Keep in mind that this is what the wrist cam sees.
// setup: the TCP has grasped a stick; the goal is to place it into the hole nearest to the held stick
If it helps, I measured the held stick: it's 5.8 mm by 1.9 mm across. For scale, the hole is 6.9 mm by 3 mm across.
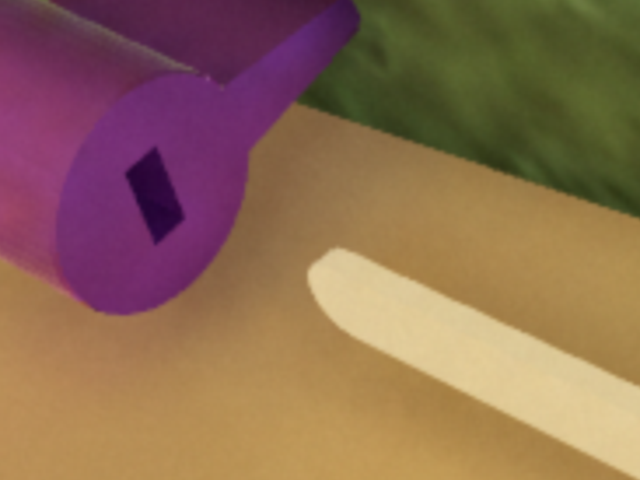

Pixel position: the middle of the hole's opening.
[155, 196]
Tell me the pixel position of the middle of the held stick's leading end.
[320, 279]
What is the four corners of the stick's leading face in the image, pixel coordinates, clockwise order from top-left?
[299, 258], [320, 241], [341, 299], [320, 316]
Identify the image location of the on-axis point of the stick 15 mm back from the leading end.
[477, 355]
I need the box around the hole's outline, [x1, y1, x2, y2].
[124, 145, 185, 245]
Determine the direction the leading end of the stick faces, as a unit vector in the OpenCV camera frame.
[-0.69, -0.33, 0.64]
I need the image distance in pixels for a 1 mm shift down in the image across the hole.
14.9
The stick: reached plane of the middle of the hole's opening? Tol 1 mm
no
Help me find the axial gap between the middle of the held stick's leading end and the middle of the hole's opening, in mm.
12.9 mm
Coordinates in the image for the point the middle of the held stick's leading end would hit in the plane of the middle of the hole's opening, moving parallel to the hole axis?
[187, 211]
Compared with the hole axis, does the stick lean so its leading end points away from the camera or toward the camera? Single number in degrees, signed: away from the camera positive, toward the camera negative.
7
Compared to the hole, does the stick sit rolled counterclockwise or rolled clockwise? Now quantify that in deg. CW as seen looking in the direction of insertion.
clockwise, 3 degrees
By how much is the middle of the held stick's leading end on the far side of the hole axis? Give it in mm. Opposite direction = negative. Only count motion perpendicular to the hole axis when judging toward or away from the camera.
3.6
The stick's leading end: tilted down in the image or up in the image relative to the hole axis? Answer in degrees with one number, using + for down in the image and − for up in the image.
1
